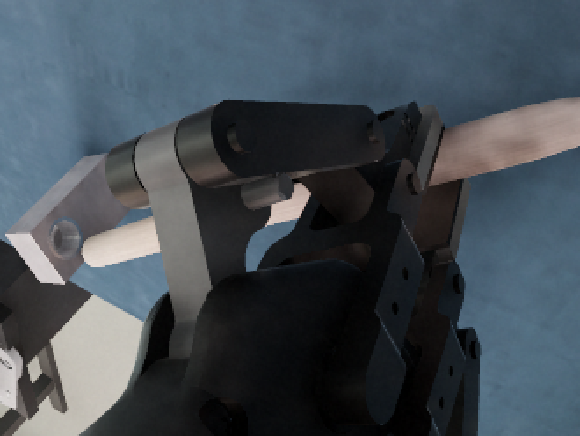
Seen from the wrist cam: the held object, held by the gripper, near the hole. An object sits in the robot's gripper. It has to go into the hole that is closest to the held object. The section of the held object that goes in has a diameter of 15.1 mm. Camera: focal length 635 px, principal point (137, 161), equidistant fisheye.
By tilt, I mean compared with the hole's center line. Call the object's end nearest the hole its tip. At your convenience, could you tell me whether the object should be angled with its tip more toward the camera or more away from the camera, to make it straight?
Toward
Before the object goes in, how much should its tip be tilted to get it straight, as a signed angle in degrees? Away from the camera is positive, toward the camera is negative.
-3°
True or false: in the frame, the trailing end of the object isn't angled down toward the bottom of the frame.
True
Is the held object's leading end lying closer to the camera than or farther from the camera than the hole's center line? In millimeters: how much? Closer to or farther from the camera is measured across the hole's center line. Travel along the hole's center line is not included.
7.1 mm farther
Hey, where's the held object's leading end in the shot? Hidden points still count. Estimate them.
(92, 252)
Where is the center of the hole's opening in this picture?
(65, 238)
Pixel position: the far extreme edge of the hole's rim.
(80, 238)
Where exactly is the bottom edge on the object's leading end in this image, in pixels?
(94, 267)
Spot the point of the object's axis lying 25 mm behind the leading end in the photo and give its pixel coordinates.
(126, 244)
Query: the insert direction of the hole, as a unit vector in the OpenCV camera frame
[-0.68, 0.10, 0.73]
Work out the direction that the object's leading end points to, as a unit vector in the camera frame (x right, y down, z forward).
[-0.64, 0.25, 0.73]
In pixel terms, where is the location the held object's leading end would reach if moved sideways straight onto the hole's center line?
(80, 238)
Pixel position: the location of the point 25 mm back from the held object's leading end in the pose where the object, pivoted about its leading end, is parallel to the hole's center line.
(129, 252)
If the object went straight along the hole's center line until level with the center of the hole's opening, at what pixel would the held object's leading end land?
(77, 252)
